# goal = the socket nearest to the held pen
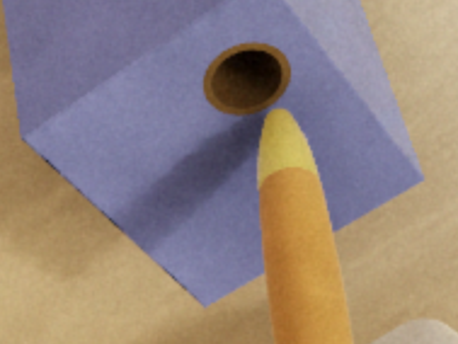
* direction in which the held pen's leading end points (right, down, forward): [-0.05, -0.82, 0.57]
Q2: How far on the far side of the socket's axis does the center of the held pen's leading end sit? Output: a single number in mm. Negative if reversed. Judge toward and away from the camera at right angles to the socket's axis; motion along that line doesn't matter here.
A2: +6.4
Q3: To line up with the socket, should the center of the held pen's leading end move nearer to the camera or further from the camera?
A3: nearer
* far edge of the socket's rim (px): [254, 106]
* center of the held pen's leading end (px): [278, 117]
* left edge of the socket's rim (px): [212, 90]
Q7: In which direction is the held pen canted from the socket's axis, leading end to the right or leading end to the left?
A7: right
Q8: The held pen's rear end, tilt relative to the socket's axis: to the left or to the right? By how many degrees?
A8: left, 5°
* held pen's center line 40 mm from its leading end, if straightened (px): [332, 305]
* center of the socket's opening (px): [246, 79]
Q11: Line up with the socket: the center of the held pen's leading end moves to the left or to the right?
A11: left
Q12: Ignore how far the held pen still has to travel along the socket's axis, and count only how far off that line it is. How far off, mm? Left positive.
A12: -3.0 mm
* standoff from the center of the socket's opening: 3.1 mm
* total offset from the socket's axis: 7.1 mm
